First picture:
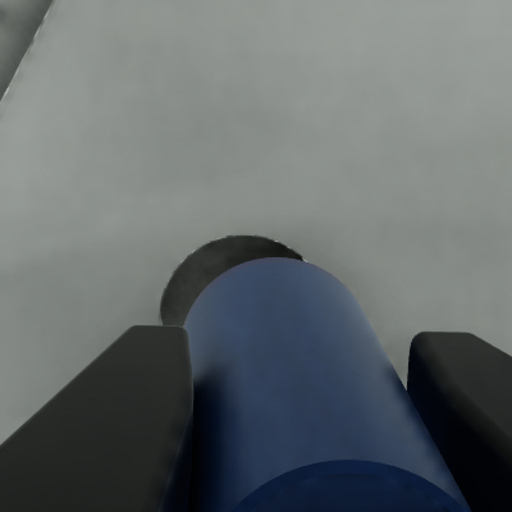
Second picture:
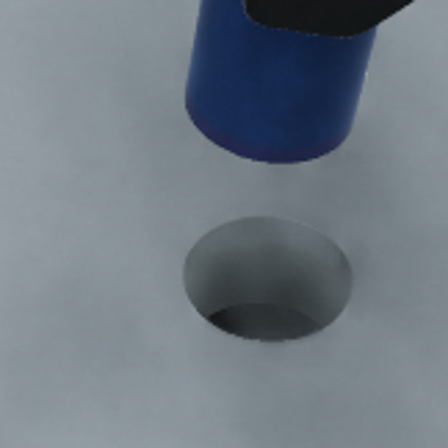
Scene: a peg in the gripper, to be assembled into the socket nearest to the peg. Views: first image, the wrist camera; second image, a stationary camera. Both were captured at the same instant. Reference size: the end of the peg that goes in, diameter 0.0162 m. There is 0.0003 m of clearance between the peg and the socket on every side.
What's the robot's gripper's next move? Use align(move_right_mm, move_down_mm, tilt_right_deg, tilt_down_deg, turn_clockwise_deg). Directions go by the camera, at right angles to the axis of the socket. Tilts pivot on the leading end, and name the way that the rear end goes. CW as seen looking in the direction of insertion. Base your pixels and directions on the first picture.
align(-1.4, 0.8, -1, -6, 0)
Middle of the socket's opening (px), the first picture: (244, 321)
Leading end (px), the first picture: (275, 350)
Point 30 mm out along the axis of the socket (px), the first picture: (264, 376)
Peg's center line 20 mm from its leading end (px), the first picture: (300, 427)
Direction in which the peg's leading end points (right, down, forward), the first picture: [0.01, -0.06, 1.00]
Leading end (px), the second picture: (268, 108)
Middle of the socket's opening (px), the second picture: (267, 276)
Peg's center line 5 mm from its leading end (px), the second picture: (276, 68)
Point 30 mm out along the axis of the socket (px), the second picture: (284, 57)
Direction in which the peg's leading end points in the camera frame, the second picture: [-0.02, 0.70, 0.72]
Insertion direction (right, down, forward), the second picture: [0.09, 0.68, 0.73]
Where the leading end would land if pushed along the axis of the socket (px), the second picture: (257, 266)
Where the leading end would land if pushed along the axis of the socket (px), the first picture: (259, 313)

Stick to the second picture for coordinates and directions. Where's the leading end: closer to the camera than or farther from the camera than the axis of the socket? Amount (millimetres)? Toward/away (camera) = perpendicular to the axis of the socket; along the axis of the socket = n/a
1.2 mm farther

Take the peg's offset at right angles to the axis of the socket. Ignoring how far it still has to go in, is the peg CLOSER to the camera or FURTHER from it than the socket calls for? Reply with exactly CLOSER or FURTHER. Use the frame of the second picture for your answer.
FURTHER
